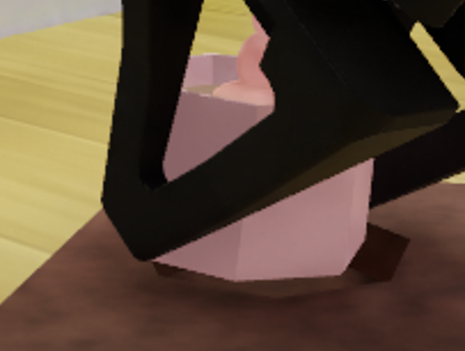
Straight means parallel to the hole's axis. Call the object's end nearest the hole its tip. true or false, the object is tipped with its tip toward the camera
true
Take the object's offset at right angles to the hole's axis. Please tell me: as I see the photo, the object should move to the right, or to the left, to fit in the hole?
To the right
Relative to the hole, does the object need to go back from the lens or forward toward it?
Back from the lens, 4.0 mm.
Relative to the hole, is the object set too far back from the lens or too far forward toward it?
Too far forward toward the lens, 4.0 mm.
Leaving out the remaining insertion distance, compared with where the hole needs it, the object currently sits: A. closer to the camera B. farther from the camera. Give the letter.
A
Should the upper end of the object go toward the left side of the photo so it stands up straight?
Yes
